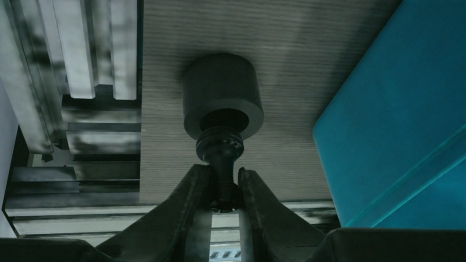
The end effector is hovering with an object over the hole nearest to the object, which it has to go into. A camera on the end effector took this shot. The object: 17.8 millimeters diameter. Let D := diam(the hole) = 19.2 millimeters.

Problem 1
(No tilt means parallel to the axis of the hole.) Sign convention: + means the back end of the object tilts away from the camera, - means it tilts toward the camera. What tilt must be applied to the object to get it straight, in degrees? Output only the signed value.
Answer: +3
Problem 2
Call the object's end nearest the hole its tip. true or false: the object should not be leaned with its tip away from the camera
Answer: true
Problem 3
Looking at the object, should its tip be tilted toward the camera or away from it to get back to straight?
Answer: toward
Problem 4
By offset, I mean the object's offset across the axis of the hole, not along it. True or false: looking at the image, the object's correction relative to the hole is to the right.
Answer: True
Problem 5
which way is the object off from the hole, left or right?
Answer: left
